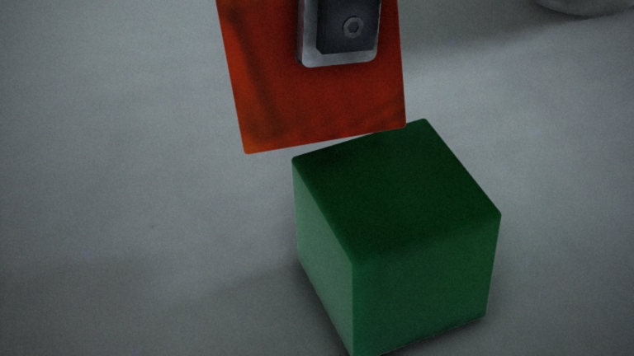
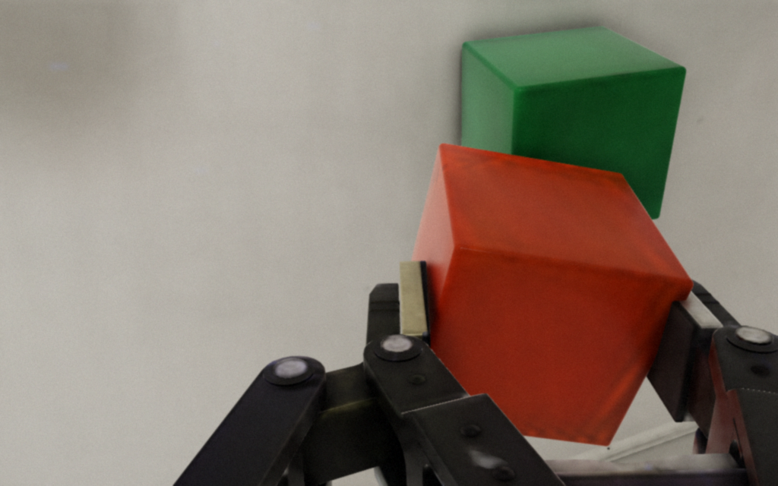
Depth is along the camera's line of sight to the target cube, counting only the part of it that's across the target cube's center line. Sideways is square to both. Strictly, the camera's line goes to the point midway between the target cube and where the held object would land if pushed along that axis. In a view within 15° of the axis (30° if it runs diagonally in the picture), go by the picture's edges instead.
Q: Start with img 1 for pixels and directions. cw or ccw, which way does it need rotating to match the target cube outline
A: ccw

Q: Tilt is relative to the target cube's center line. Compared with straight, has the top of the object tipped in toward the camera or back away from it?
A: It has tipped 10.6 degrees back away from the camera.

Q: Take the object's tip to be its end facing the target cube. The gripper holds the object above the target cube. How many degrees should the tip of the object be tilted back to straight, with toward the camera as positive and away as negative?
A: -10.6°

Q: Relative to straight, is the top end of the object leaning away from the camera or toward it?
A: It leans 10.6 degrees away from the camera.

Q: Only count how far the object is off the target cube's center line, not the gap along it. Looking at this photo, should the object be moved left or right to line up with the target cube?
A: It should be moved right.

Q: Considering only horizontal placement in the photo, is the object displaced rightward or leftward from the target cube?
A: It's displaced leftward.

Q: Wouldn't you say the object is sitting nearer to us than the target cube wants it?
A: No

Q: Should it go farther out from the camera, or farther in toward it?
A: Farther in toward the camera, 23.2 mm.

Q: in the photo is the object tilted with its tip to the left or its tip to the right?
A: right

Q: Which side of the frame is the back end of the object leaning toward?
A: Left

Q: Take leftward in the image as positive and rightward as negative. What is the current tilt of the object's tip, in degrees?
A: -5.0°

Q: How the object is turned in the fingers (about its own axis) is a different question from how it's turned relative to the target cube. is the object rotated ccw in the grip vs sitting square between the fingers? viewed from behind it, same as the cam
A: no

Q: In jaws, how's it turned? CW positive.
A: +12.1°
